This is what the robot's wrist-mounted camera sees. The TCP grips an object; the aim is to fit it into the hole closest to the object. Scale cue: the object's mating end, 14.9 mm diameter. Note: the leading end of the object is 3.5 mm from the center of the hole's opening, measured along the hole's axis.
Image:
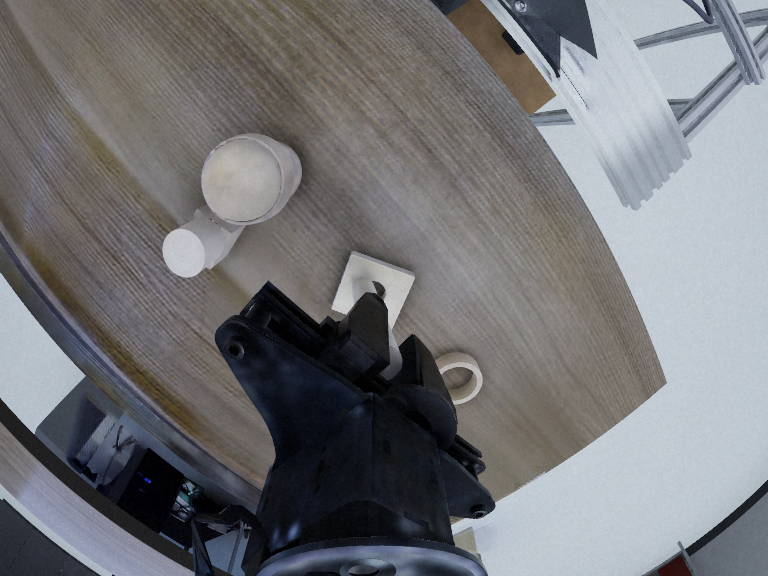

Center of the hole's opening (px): (372, 293)
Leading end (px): (362, 287)
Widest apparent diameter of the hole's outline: 25 px
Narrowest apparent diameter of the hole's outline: 23 px
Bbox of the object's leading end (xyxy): [351, 277, 374, 298]
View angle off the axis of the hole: 23 degrees
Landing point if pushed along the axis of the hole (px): (363, 286)
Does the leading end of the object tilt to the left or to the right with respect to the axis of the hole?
Left
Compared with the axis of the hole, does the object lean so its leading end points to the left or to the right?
Left
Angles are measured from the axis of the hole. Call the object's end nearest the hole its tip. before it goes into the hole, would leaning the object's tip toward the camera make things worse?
no
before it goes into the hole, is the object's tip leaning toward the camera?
no
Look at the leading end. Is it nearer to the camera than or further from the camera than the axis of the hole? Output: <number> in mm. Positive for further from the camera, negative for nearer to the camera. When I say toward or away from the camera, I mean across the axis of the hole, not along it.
-5
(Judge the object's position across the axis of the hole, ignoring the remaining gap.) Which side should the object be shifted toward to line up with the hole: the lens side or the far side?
the far side
